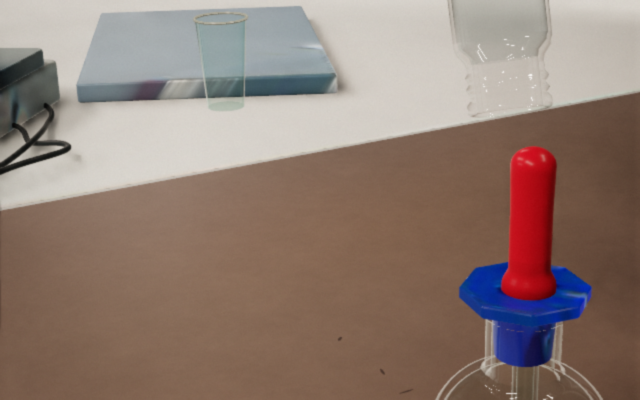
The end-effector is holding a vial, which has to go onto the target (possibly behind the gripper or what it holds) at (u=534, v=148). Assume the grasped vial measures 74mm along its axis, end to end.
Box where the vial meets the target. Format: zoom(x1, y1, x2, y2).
zoom(350, 0, 590, 240)
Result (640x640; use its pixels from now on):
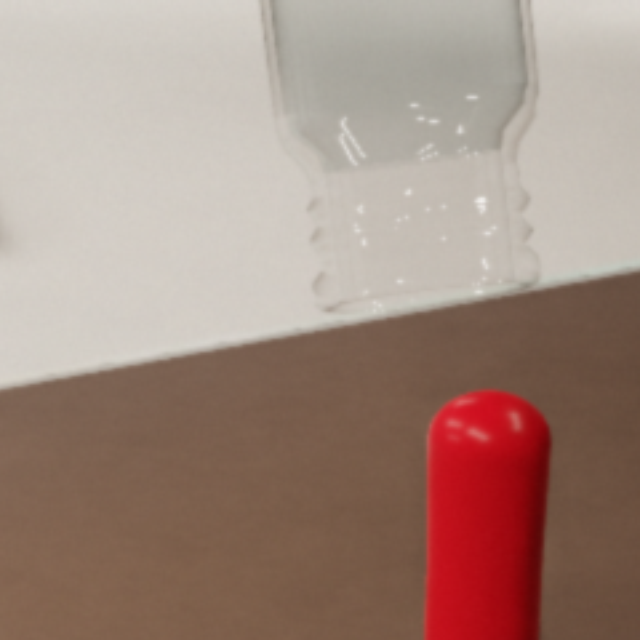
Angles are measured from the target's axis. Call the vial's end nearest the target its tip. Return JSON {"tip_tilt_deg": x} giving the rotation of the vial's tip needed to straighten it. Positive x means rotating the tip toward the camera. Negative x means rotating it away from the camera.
{"tip_tilt_deg": -12}
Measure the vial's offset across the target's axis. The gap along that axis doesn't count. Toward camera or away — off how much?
2.8 mm toward the camera.
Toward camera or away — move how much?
2.8 mm away from the camera.
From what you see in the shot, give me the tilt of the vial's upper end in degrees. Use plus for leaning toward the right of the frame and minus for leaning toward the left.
-8°
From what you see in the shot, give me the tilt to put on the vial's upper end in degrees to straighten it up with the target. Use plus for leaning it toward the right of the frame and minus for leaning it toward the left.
8°
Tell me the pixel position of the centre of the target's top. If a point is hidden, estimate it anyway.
(491, 395)
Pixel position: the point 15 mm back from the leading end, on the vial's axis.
(411, 151)
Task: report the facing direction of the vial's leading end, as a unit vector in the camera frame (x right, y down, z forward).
[0.14, 0.98, 0.13]
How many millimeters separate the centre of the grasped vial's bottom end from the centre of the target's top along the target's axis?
11.1 mm
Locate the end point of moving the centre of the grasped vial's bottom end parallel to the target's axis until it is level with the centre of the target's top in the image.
(424, 401)
